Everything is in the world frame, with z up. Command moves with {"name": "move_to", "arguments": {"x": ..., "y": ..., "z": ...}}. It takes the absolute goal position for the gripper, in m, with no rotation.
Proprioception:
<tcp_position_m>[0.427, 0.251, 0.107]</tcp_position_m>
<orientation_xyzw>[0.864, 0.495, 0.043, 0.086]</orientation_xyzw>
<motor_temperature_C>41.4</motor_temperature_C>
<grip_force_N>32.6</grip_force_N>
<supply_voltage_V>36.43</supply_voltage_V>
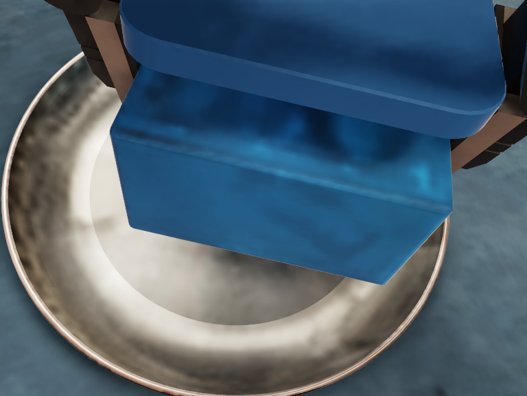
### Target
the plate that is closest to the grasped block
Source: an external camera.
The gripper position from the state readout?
[0.427, 0.251, 0.107]

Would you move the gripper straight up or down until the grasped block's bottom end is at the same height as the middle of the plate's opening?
{"name": "move_to", "arguments": {"x": 0.427, "y": 0.251, "z": 0.088}}

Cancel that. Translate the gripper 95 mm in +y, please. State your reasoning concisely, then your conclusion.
Now at [0.427, 0.251, 0.107]
Move by [0.000, 0.095, 0.000]
x: 0.427 + 0.000 = 0.427
y: 0.251 + 0.095 = 0.346
z: 0.107 + 0.000 = 0.107
So: {"name": "move_to", "arguments": {"x": 0.427, "y": 0.346, "z": 0.107}}
